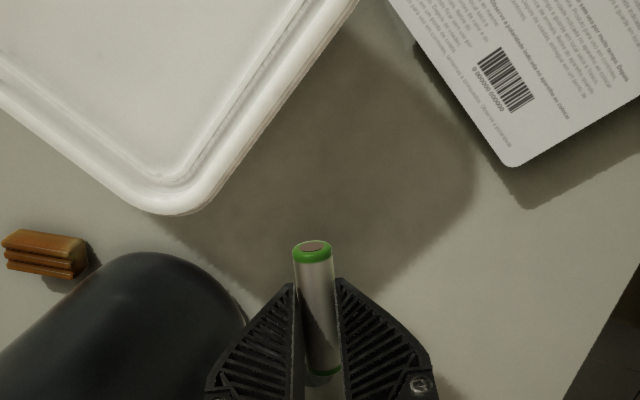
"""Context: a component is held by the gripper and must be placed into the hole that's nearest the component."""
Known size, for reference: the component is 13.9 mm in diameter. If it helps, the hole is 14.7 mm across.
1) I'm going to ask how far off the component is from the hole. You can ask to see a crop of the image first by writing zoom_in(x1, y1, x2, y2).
zoom_in(240, 180, 460, 400)
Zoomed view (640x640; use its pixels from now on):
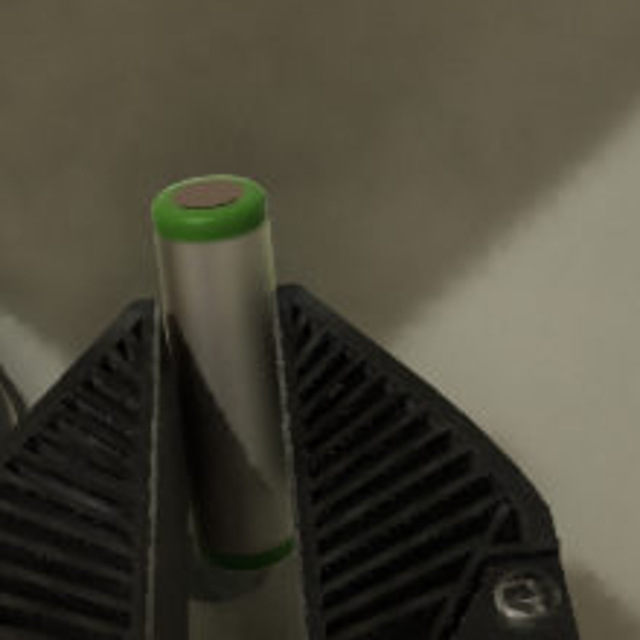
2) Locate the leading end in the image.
(249, 550)
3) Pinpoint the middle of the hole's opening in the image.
(218, 562)
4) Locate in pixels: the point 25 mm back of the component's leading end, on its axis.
(229, 379)
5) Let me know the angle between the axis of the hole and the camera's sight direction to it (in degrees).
47.7
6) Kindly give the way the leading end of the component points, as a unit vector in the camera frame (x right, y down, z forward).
[0.10, 0.95, 0.28]
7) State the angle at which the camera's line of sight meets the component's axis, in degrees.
55.1
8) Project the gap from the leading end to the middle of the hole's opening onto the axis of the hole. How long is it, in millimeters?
7 mm
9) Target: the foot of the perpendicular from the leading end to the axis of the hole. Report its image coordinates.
(214, 519)
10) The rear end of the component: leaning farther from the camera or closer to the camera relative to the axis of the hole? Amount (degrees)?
7.1 deg farther
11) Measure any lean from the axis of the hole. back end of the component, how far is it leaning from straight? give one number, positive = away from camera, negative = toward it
+7.1°
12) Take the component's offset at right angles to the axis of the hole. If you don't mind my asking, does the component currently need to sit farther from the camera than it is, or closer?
farther
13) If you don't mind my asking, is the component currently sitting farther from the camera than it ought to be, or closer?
closer
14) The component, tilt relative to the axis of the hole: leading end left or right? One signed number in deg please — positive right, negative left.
0.9
